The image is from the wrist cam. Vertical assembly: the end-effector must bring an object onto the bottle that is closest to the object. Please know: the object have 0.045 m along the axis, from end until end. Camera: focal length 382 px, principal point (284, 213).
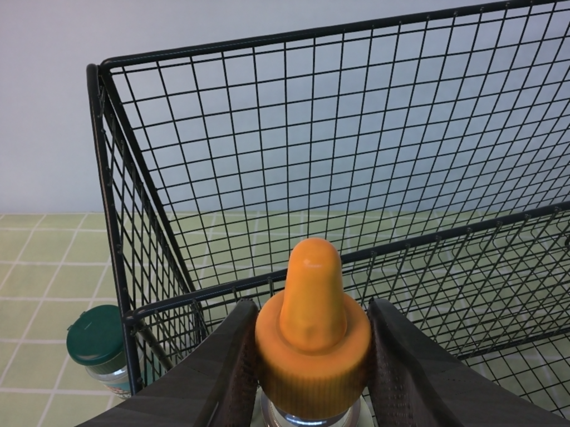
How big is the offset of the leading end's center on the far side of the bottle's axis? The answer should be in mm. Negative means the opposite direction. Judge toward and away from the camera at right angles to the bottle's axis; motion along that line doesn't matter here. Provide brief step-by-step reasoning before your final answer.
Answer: Leading end at (311, 365), bottle at (310, 395)
Gap along the axis ≈ 18.6 mm
Pushed straight on, it lands at (310, 386)
Its miss has a component of 9.0 px to the far side
Scale that way ≈ 3.3 px/mm
Offset = 9.0 / 3.3 = 2.7 mm
=> 2.7
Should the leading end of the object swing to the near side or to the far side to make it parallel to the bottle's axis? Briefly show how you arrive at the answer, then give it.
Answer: If it were straight, the object would be seen about 20° from end-on
It's seen about 33° from end-on
Its rear end leans 33 - 20 = 13° to the far side, so its leading end points to the near side
=> Far side
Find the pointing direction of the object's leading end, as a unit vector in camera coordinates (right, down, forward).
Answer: [0.02, 0.82, 0.58]
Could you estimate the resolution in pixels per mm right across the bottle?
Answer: 3.2
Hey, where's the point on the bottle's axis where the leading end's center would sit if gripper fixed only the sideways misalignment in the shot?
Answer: (311, 375)
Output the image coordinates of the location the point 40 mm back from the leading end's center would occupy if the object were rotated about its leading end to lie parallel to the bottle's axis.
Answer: (315, 294)
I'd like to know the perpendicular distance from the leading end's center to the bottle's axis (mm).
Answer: 2.7 mm
